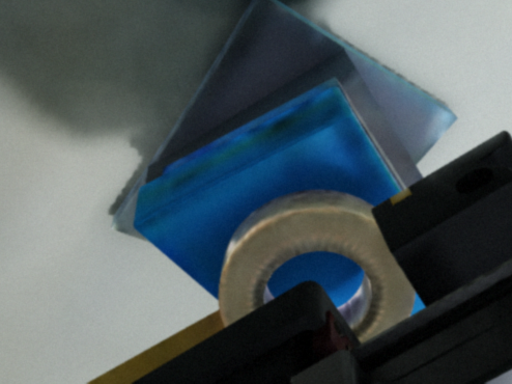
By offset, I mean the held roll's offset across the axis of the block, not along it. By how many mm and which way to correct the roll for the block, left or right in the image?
2 mm right
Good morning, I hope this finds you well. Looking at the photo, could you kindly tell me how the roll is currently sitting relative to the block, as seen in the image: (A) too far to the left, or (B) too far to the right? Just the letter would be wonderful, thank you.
A
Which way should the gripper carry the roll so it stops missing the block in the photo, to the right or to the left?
It should carry it to the right.
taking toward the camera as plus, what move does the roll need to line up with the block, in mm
-9 mm
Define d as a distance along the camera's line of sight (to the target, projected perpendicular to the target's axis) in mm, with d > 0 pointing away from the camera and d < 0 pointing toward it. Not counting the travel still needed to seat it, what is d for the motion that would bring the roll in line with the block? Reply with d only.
9
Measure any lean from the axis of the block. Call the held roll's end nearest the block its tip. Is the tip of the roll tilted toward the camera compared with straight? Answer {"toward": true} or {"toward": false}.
{"toward": false}
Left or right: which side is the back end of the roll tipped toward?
Left
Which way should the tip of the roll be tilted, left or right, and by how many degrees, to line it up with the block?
Left, 4 degrees
